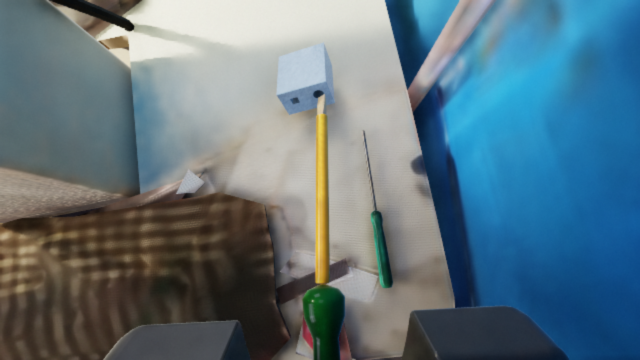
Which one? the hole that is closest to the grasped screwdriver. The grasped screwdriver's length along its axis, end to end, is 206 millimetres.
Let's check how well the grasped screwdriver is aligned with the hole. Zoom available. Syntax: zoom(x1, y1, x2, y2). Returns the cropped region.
zoom(270, 60, 370, 160)
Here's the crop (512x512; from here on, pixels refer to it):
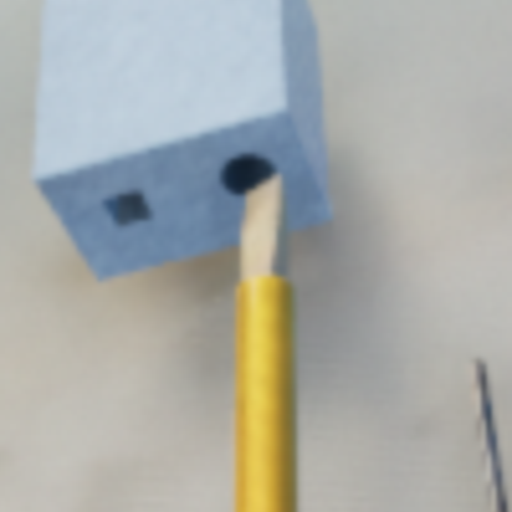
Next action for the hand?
Swing the grasped screwdriver's tail end 9 deg to the near side, pivoting on its leading end. Move the grasped screwdriver 1.9 mm left and 3.2 mm to the far side. Then slide it straight in.
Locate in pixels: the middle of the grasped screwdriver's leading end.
(264, 185)
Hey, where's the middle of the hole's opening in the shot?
(249, 175)
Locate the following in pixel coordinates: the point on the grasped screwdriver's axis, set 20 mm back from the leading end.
(270, 322)
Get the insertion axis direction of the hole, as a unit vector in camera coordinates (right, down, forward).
[-0.03, -0.88, 0.48]
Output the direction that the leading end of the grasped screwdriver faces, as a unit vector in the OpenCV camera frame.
[-0.03, -0.94, 0.33]
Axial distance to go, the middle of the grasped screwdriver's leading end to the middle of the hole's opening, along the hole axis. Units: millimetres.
4.9 mm
